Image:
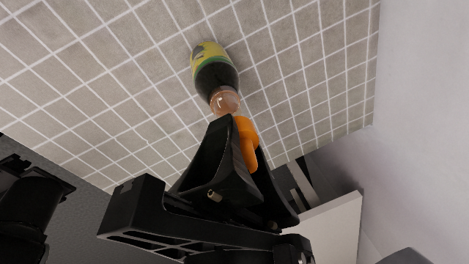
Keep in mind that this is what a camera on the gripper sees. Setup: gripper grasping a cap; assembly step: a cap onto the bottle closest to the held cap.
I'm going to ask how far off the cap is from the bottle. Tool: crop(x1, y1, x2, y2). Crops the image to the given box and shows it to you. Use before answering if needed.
crop(150, 60, 290, 200)
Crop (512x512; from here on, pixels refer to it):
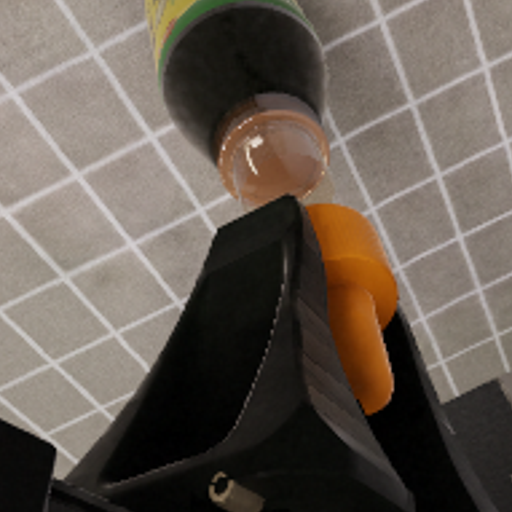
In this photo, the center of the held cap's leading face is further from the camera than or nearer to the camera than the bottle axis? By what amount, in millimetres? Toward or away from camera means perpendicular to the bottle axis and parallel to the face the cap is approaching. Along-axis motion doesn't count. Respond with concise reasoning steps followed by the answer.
Leading end at [313, 258], bottle at [277, 167]
Gap along the axis ≈ 43.4 mm
Pushed straight on, it lands at [276, 161]
Its miss has a component of 5.7 px nearer to the camera
Scale that way ≈ 3.07 px/mm
Offset = 5.7 / 3.07 = 1.9 mm
Answer: Nearer, 1.9 mm
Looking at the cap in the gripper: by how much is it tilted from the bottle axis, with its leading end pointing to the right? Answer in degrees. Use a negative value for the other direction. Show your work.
Leading end at [313, 258]
30 mm back along its center line: [349, 350]
If it were straight, that would be at [347, 350]
The difference has a component of 1.4 px to the right
At about 4.99 px/mm, that's 1.4 / 4.99 = 0.3 mm
Its rear end leans asin(0.3 / 30) = 1° that way, so its leading end points to the left
Answer: -1
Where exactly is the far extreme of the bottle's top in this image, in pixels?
[290, 203]
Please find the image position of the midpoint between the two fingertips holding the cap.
[314, 264]
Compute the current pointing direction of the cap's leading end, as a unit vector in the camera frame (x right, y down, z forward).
[-0.24, -0.62, 0.75]
